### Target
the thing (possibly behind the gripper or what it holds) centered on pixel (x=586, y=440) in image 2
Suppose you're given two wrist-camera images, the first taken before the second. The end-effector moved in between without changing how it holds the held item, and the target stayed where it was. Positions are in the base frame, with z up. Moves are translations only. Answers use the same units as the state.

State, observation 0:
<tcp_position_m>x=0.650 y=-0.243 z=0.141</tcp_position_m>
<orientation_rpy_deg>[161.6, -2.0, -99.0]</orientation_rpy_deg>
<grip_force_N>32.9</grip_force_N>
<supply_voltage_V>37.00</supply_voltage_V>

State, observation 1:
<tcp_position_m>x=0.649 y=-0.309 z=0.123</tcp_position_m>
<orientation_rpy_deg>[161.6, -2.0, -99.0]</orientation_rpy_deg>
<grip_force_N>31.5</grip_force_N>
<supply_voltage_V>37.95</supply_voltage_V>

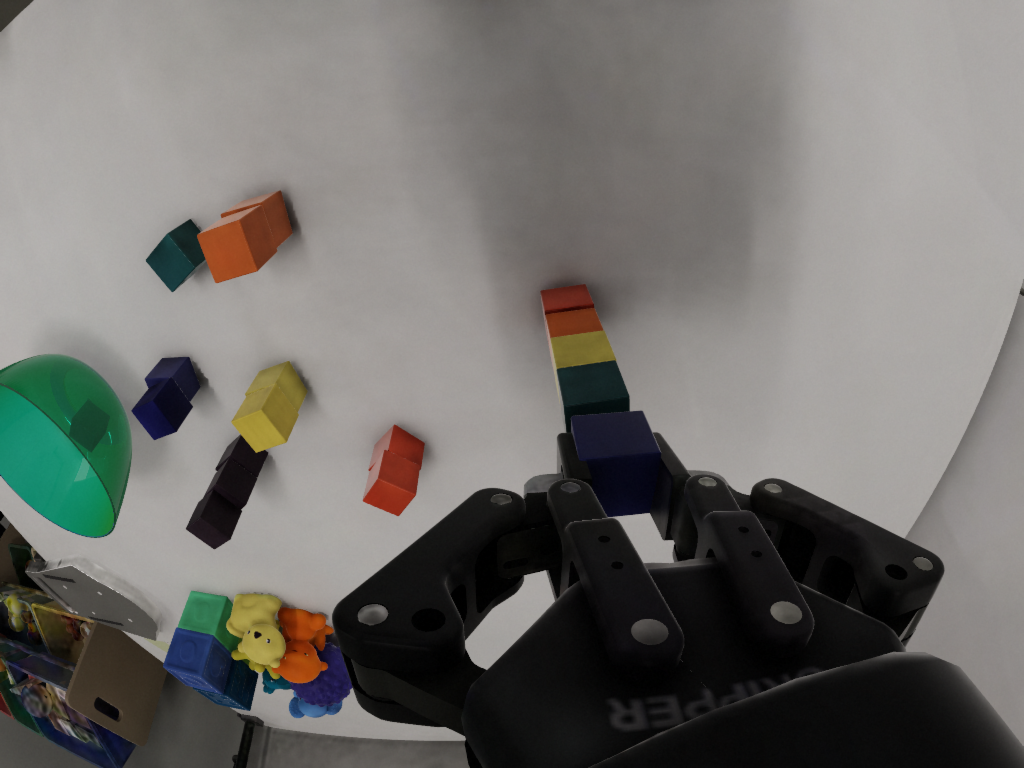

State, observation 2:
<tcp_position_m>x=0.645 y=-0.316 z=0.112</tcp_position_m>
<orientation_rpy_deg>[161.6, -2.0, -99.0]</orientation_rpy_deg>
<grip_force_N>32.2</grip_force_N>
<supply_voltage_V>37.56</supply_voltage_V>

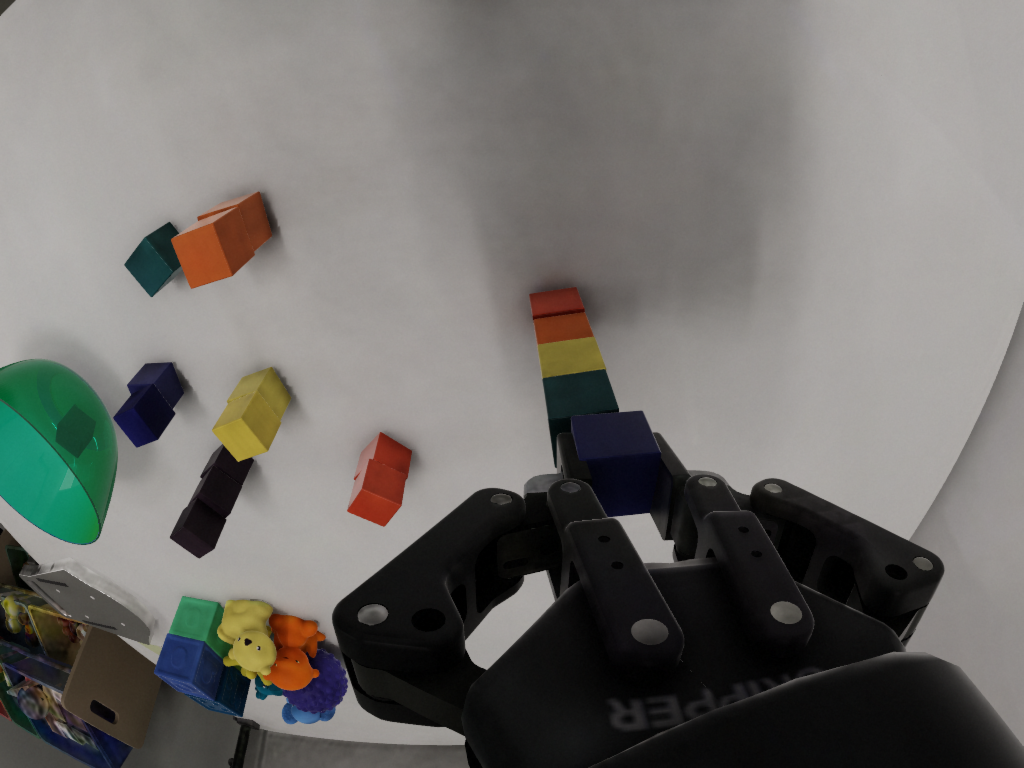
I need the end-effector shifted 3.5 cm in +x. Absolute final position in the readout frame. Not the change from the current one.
x=0.680 y=-0.316 z=0.112
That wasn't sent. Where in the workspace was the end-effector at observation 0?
x=0.650 y=-0.243 z=0.141
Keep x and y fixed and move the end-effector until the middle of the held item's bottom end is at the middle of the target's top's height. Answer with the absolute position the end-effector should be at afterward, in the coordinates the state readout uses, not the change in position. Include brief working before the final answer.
Now at x=0.645 y=-0.316 z=0.112
Move by x=0.000 y=0.000 z=-0.004
x: 0.645 + 0.000 = 0.645
y: -0.316 + 0.000 = -0.316
z: 0.112 - 0.004 = 0.108
=> x=0.645 y=-0.316 z=0.108
